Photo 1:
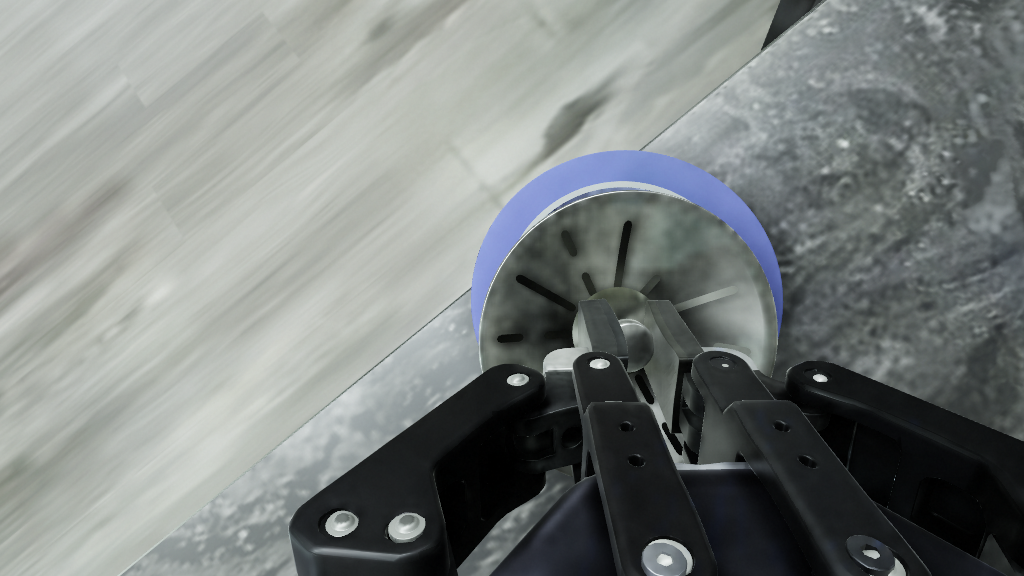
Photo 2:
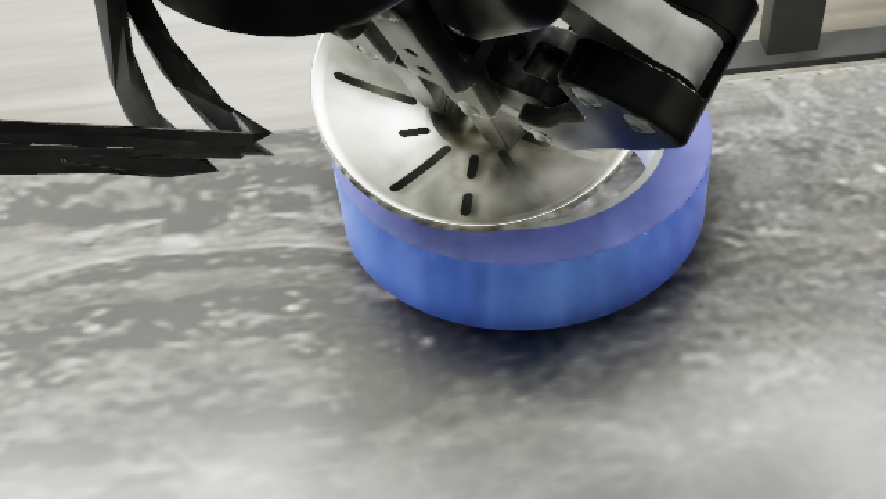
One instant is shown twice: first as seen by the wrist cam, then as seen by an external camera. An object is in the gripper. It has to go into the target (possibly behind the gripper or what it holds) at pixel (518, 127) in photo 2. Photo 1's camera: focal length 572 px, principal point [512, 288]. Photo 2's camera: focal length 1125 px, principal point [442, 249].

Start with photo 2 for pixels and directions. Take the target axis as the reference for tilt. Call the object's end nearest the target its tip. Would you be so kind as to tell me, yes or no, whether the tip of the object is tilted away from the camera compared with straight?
Yes

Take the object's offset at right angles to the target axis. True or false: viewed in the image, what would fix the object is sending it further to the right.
True

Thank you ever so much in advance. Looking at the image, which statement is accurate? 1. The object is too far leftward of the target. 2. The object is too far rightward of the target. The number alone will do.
1

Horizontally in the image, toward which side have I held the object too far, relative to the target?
The left.

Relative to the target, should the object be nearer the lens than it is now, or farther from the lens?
Farther
